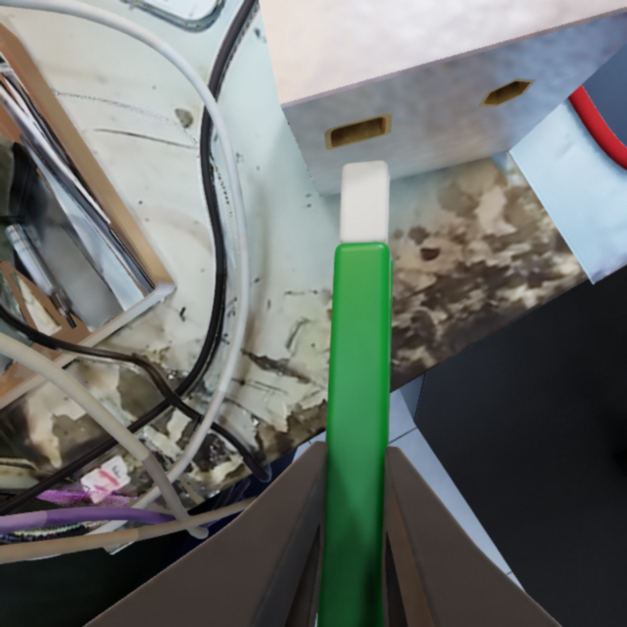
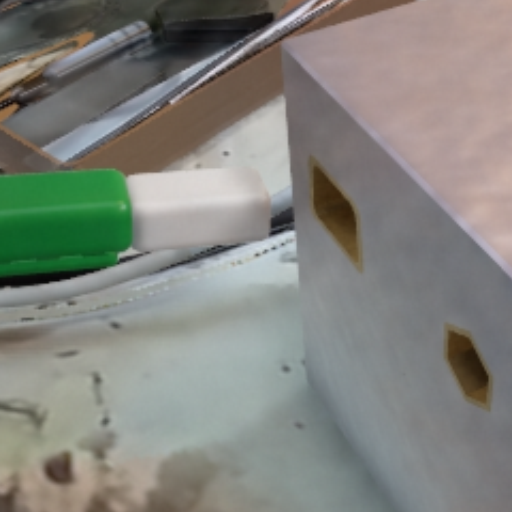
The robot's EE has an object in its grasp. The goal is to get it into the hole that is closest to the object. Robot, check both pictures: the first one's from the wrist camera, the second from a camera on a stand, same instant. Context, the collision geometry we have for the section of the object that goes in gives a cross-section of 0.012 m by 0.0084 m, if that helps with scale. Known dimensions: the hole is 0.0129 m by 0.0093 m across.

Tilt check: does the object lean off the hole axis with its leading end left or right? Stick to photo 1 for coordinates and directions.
right
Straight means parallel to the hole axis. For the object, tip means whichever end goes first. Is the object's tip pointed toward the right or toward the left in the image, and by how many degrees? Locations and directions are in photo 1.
Toward the right, 12°
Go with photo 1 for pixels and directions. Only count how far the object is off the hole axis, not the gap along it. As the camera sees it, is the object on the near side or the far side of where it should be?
the near side
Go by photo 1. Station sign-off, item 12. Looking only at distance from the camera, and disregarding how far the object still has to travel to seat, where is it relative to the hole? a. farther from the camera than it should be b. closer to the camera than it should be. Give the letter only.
b
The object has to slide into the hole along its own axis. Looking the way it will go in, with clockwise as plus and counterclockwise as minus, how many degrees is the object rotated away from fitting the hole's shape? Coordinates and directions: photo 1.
-8°
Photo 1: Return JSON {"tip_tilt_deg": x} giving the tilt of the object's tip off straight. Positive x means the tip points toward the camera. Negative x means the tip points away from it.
{"tip_tilt_deg": -9}
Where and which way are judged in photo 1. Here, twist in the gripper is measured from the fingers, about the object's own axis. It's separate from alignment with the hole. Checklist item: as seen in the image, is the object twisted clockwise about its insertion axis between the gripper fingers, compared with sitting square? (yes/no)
No
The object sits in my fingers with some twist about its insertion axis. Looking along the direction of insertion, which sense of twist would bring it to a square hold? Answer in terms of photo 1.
Clockwise
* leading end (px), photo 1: (366, 167)
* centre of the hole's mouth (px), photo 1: (357, 132)
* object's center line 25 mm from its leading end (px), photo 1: (362, 283)
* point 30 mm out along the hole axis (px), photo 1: (383, 262)
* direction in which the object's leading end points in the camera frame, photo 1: [0.04, -1.00, 0.06]
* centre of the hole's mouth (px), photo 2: (334, 211)
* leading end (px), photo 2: (264, 202)
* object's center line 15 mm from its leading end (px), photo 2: (146, 212)
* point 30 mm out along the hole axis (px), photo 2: (120, 287)
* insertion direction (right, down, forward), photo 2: [0.89, -0.32, 0.33]
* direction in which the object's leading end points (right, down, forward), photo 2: [0.97, -0.08, 0.25]
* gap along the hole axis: 9.7 mm
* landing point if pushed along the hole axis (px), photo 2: (332, 179)
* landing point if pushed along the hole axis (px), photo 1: (357, 121)
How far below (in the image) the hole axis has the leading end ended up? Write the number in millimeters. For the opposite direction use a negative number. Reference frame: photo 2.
-4.1
